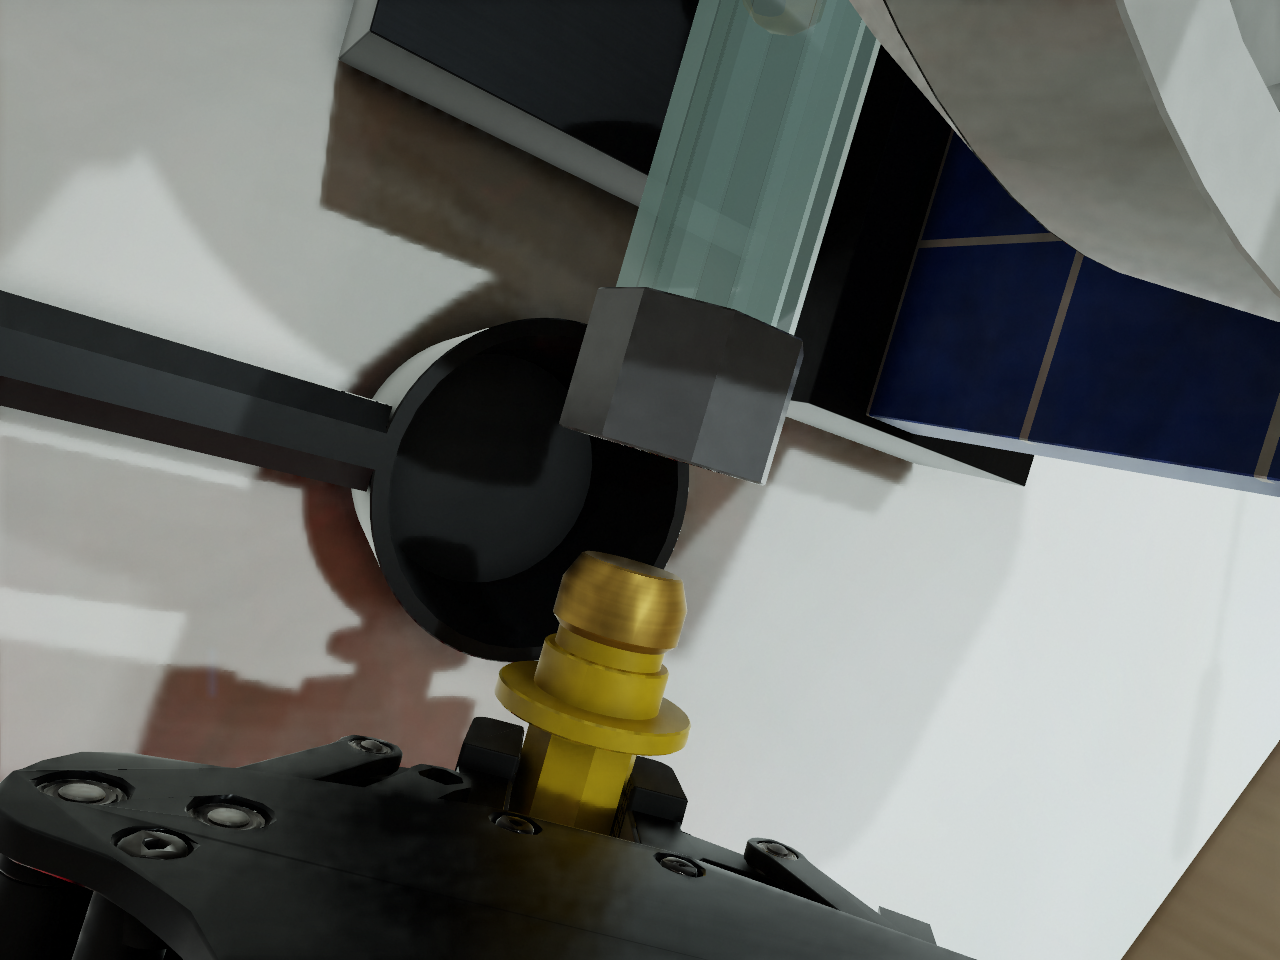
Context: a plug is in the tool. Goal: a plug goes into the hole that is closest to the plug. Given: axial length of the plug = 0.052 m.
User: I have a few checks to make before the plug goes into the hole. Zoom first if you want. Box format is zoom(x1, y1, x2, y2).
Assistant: zoom(370, 400, 890, 920)
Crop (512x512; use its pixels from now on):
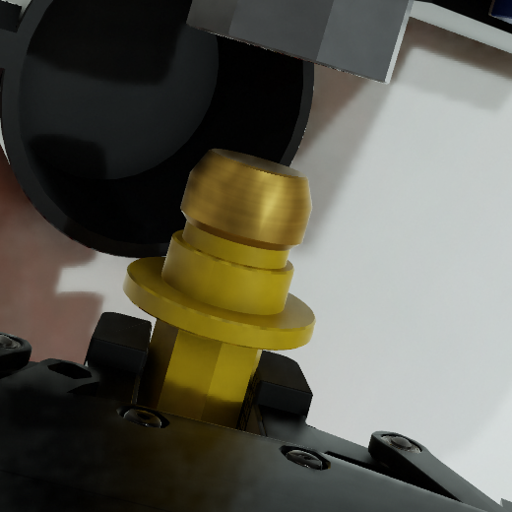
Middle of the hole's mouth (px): [289, 55]
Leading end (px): [258, 162]
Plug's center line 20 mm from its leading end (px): [220, 296]
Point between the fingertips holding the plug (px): [185, 393]
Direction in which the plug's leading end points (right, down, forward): [0.27, -0.96, -0.01]
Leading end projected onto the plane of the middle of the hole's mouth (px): [290, 55]
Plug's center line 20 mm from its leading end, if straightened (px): [219, 295]
